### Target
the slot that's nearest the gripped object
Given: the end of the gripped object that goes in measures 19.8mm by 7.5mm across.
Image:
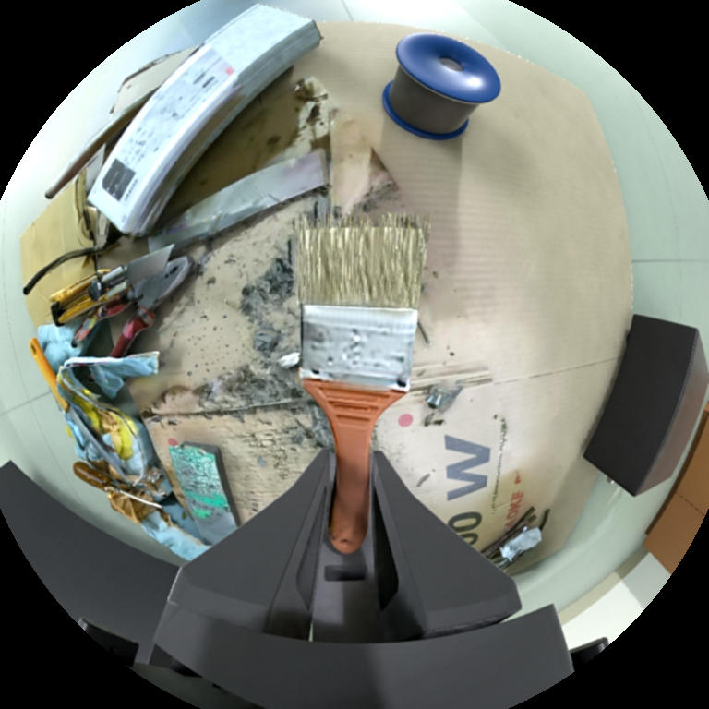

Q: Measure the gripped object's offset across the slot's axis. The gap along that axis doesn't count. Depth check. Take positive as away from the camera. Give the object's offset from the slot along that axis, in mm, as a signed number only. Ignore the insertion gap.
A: +12.5

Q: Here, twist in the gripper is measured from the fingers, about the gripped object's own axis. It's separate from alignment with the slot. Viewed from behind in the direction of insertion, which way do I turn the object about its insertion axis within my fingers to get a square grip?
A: Anticlockwise

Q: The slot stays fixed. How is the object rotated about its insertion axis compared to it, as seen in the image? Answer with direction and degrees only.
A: clockwise 11.3 degrees

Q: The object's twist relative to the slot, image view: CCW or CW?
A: CW

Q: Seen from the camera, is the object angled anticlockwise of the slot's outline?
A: No
